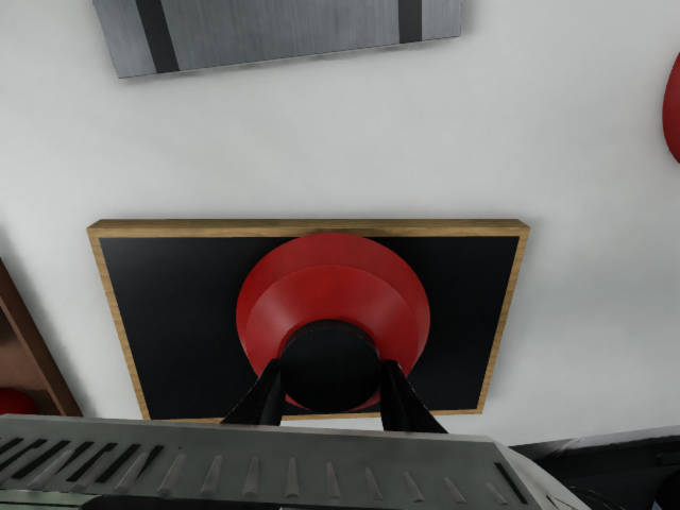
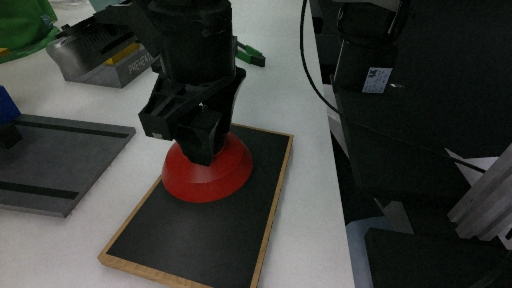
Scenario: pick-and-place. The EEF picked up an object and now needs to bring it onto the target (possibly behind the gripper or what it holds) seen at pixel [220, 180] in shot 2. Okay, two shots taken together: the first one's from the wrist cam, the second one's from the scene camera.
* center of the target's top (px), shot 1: (317, 337)
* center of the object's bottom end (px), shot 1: (332, 324)
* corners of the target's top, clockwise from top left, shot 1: (84, 227), (532, 226), (482, 414), (144, 426)
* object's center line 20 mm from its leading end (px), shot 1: (331, 346)
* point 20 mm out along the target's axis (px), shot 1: (317, 360)
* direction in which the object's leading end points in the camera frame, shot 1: [0.01, -0.35, 0.94]
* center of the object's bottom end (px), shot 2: (207, 164)
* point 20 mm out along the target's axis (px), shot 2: (219, 168)
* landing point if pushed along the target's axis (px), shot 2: (208, 172)
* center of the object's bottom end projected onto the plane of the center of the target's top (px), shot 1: (331, 311)

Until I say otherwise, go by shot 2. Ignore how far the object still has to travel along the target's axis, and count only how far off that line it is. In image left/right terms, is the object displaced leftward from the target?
Yes

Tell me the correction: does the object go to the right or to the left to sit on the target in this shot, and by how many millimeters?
To the right, 12.8 millimeters

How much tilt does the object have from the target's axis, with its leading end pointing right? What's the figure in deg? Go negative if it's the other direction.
6

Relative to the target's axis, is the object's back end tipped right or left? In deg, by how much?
6° left

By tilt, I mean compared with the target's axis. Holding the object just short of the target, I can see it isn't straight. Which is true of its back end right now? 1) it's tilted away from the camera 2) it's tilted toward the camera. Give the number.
2

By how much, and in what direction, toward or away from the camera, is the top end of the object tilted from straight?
2° toward the camera

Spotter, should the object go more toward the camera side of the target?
Yes

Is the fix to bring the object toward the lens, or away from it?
Toward the lens, 15.5 mm.
